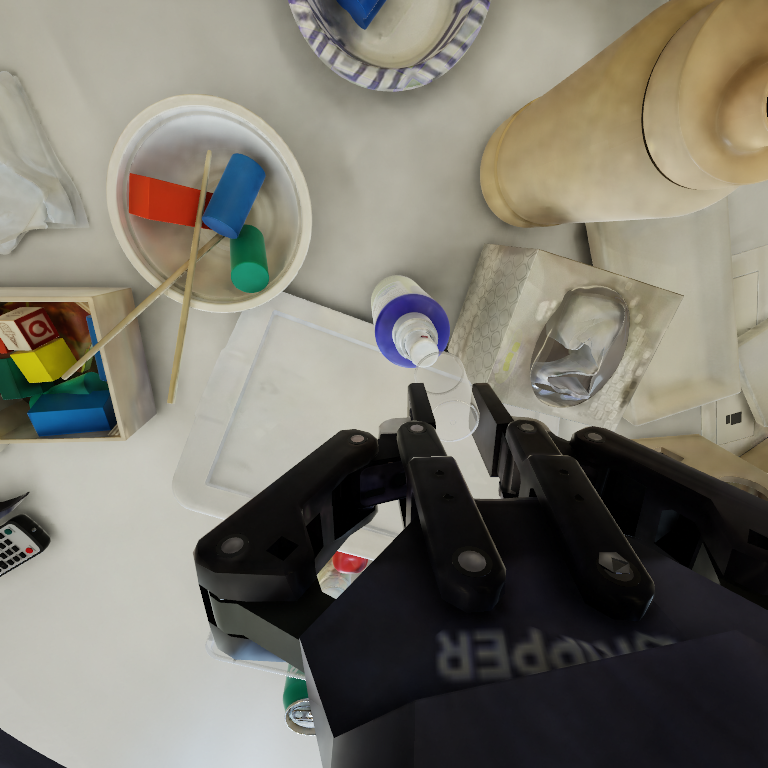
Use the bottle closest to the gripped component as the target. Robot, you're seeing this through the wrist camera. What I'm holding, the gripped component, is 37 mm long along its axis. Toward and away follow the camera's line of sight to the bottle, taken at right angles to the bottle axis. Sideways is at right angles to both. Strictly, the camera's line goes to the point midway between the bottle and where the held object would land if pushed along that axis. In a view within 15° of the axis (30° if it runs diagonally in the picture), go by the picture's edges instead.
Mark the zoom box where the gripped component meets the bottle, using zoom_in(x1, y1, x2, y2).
zoom_in(370, 300, 500, 430)
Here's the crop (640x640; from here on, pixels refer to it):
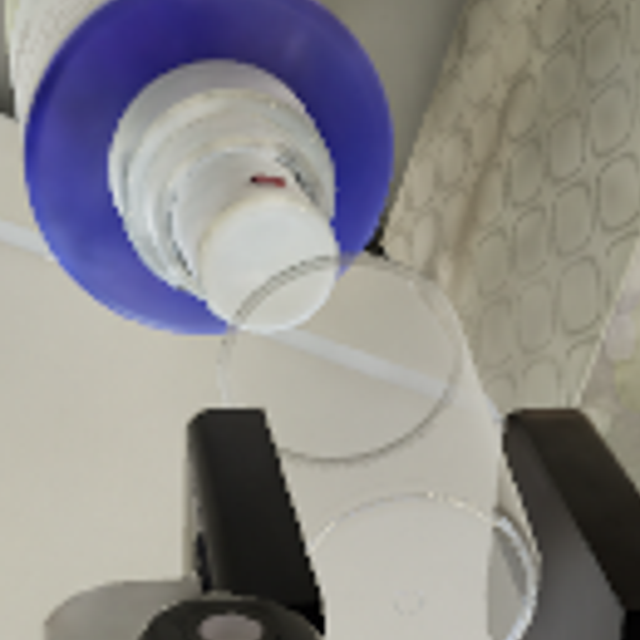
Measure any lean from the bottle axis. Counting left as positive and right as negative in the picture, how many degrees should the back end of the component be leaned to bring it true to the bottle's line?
-7°
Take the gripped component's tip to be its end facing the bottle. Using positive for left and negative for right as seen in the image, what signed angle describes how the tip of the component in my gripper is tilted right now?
-7°
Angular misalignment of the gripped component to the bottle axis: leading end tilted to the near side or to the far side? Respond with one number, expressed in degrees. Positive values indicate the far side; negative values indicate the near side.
-10
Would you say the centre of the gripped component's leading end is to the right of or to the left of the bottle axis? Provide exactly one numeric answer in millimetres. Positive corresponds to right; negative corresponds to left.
+1.7
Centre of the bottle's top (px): (268, 265)
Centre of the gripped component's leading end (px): (340, 362)
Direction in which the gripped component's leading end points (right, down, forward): [-0.03, -0.53, 0.85]
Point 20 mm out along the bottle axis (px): (296, 318)
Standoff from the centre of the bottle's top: 37.2 mm
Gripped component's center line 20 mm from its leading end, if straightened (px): (382, 437)
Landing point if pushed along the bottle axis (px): (281, 257)
